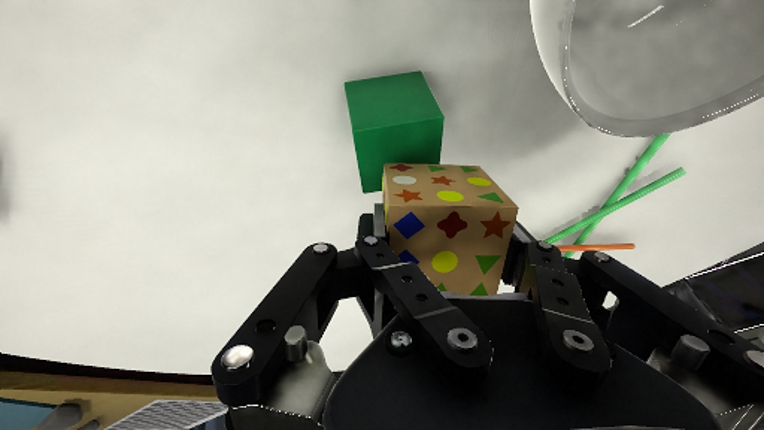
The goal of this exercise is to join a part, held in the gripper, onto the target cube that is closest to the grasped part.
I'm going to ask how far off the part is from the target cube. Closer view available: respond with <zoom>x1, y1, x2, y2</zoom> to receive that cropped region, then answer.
<zoom>240, 20, 540, 320</zoom>
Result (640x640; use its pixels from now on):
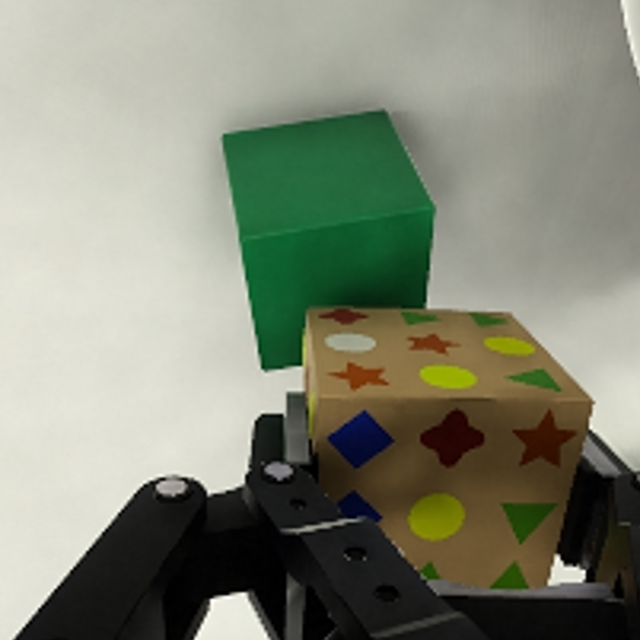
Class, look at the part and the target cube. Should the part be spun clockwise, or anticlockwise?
anticlockwise
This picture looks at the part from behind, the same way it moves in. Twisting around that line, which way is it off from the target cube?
Clockwise.
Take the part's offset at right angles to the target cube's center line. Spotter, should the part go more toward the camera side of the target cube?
Yes
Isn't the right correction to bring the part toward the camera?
Yes
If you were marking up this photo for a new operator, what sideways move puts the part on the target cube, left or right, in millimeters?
Left, 6 mm
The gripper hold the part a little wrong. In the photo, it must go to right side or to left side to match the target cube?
Left side
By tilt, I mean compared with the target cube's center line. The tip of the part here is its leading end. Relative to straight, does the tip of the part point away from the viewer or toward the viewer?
away
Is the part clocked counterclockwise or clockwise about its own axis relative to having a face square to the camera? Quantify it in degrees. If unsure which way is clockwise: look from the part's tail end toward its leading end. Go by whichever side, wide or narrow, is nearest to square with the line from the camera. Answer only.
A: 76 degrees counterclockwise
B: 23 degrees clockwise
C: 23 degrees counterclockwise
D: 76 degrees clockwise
B
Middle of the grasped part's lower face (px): [398, 399]
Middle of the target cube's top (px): [341, 298]
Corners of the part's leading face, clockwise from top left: [306, 303], [511, 310], [479, 482], [298, 478]
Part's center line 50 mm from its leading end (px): [433, 502]
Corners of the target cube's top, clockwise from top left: [237, 237], [438, 205], [424, 347], [261, 375]
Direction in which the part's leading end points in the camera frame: [-0.02, -0.46, 0.89]
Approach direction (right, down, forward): [-0.17, -0.77, 0.62]
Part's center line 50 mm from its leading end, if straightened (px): [454, 561]
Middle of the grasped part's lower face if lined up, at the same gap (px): [357, 350]
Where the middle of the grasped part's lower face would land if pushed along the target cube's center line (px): [381, 349]
